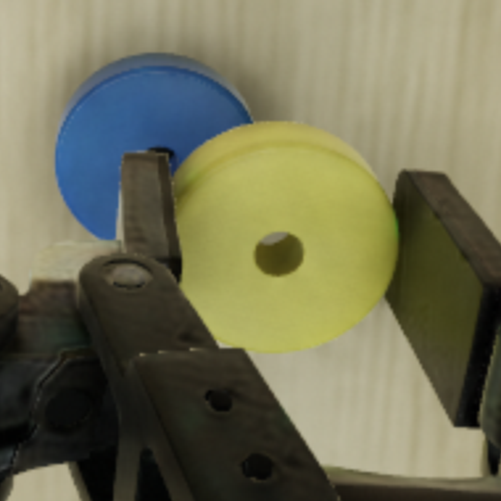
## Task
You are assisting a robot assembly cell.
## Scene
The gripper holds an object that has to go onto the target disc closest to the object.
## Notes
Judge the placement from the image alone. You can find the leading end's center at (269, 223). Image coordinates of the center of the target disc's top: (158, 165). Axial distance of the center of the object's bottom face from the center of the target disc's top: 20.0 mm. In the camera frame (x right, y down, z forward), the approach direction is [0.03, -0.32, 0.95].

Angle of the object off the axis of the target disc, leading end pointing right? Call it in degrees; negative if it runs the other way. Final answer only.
0

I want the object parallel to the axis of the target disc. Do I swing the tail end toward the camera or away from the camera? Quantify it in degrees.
Toward, 2°

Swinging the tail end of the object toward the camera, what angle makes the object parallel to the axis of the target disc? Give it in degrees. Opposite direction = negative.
2

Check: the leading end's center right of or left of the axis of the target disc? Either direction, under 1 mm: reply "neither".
Right

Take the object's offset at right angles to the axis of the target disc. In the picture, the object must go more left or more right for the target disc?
More left

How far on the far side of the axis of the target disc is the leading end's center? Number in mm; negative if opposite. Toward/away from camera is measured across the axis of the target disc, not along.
5.7

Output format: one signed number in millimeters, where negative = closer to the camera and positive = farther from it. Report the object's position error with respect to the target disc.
5.7

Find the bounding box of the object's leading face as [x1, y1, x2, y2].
[155, 118, 382, 321]

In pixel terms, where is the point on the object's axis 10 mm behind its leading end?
(279, 254)

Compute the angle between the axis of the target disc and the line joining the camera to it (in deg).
23°

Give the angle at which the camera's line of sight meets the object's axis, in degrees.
29°

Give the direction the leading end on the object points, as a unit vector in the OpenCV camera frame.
[0.01, -0.34, 0.94]

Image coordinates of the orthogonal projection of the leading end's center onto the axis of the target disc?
(164, 214)

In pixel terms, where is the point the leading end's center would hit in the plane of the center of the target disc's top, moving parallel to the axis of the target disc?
(252, 173)

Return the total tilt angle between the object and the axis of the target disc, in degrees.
2°
